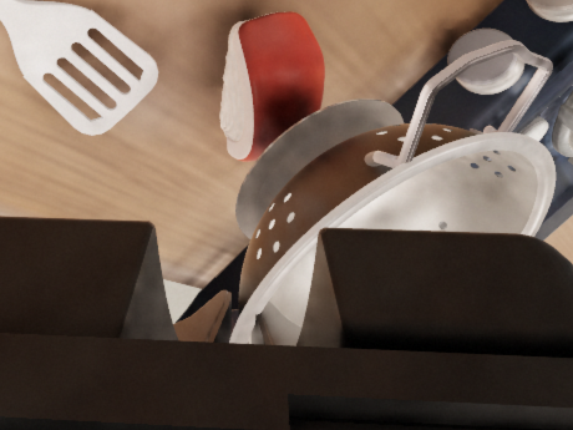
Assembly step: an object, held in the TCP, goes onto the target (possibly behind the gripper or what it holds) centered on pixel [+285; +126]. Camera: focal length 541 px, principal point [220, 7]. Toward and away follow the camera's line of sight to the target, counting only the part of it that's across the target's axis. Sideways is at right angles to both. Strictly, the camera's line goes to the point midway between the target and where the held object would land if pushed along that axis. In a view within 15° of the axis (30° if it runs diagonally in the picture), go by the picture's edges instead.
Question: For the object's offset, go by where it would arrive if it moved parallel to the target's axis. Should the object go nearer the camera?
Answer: Yes
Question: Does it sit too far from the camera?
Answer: Yes.
